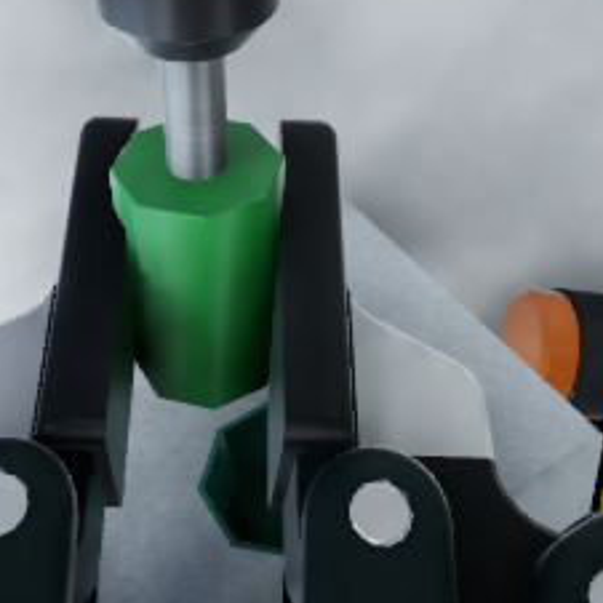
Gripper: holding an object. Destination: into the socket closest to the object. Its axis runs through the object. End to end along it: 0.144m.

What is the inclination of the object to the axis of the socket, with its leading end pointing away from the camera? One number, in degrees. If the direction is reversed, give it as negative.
0
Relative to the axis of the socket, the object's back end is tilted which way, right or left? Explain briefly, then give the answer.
Leading end at x=207, y=352
30 mm back along its center line: x=196, y=145
If it were straight, that would be at x=154, y=152
The difference has a component of 42.5 px right
At about 10.38 px/mm, that's 42.5 / 10.38 = 4.1 mm
Its back end leans asin(4.1 / 30) = 8° that way, so its leading end points left
So: Right
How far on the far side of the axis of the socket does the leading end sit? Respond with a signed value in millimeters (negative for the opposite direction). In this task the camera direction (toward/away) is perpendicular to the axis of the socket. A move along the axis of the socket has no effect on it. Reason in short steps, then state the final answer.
Leading end at x=207, y=352, socket at x=290, y=471
Gap along the axis ≈ 17.3 mm
Pushed straight in, it lands at x=230, y=438
Its miss has a component of 47.1 px away from the camera
Scale that way ≈ 6.74 px/mm
Offset = 47.1 / 6.74 = 7.0 mm
So: 7.0
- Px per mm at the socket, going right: 8.0
